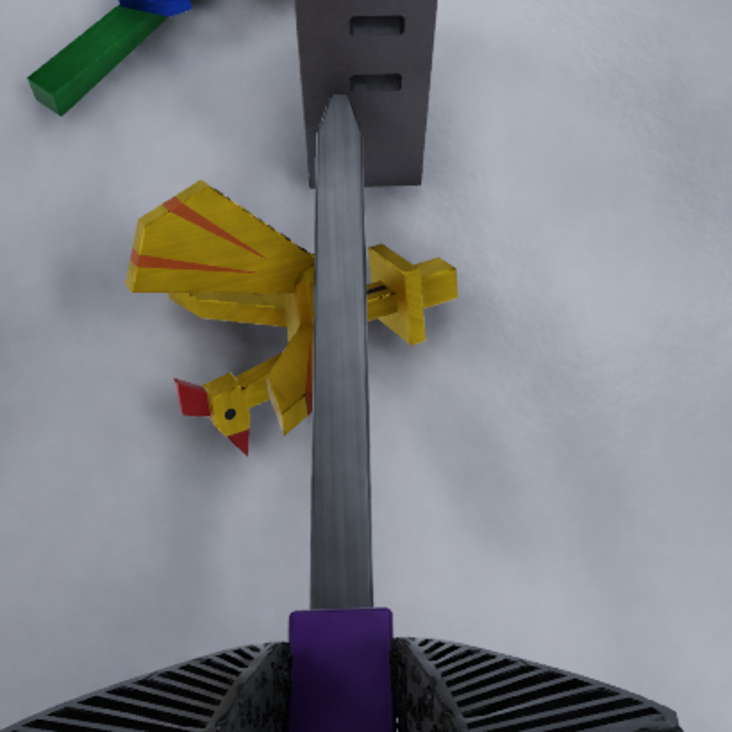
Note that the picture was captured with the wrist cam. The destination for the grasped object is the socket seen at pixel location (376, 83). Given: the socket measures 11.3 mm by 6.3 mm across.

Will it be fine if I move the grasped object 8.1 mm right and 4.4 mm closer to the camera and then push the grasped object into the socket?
Not yet. Swing the grasped object's tail end 9° farther from the camera, pivoting on its leading end. Then make that move, and push it straight in.
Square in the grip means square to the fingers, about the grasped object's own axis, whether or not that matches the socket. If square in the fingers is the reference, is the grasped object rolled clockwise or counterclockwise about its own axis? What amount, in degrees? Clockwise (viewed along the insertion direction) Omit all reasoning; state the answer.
1° counterclockwise
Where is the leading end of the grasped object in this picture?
(339, 100)
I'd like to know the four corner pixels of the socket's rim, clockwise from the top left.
(350, 75), (402, 73), (401, 90), (350, 92)
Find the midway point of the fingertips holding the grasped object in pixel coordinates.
(342, 685)
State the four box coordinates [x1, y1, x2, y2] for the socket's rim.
[350, 73, 402, 92]
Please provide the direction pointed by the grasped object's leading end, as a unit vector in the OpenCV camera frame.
[-0.03, -0.78, 0.63]
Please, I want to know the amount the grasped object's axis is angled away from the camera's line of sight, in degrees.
45
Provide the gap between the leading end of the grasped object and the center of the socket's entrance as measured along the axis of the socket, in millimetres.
1.1
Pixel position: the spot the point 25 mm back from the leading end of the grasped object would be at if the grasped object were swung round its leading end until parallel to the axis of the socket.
(342, 197)
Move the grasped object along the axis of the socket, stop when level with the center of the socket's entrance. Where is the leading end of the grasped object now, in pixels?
(339, 96)
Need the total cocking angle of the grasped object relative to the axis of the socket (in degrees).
9
